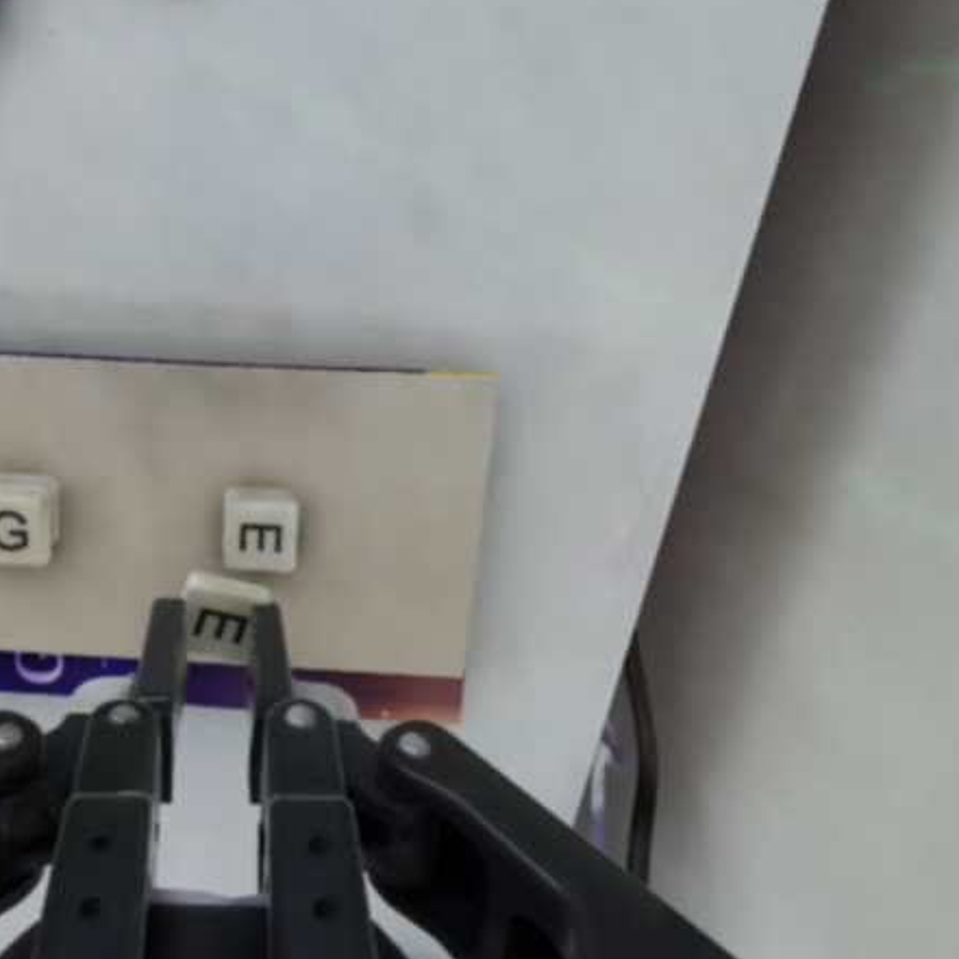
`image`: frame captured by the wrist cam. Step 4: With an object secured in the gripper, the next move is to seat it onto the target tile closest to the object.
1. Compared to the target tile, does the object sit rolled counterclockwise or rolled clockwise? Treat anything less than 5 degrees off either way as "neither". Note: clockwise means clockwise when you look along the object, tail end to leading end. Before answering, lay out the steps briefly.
Across its leading end, its midline runs from (179, 602) to (259, 619)
Matched to the target tile, that would run from (178, 610) to (260, 611)
So it's rolled about 15° clockwise
Answer: clockwise

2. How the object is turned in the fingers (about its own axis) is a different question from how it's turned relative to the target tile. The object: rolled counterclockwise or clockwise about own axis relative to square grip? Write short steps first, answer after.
Across its leading end, its midline runs from (179, 602) to (259, 619)
Square in the fingers, that would run from (178, 609) to (260, 612)
So it's rolled about 13° clockwise
Answer: clockwise

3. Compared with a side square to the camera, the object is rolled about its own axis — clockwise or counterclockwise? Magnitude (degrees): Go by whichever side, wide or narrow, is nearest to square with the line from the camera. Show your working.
Across its leading end, its midline runs from (179, 602) to (259, 619)
Square to the camera, that would run from (178, 610) to (260, 612)
So it's rolled about 14° clockwise
Answer: 14 degrees clockwise

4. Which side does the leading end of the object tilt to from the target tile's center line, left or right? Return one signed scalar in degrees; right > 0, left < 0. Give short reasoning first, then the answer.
Leading end at (219, 611)
10 mm back along its center line: (218, 641)
If it were straight, that would be at (215, 635)
The difference has a component of 4.3 px right
At about 4.54 px/mm, that's 4.3 / 4.54 = 0.9 mm
Its tail end leans asin(0.9 / 10) = 5° that way, so its leading end points left
Answer: -5

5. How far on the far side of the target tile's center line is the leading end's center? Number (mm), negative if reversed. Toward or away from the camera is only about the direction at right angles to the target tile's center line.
6.8

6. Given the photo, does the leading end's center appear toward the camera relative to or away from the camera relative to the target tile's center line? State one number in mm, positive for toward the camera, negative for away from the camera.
-6.8

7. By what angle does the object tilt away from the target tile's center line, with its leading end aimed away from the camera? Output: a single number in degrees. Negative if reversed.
-9

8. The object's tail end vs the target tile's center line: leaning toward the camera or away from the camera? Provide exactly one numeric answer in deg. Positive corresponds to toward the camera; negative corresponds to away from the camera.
-9

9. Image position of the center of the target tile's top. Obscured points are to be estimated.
(260, 538)

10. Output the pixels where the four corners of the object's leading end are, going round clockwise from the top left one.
(189, 569), (271, 587), (247, 651), (169, 634)

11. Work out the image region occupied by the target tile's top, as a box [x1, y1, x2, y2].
[223, 502, 298, 573]

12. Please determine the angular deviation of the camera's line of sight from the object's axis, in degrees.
40

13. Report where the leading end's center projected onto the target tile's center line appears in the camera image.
(255, 589)
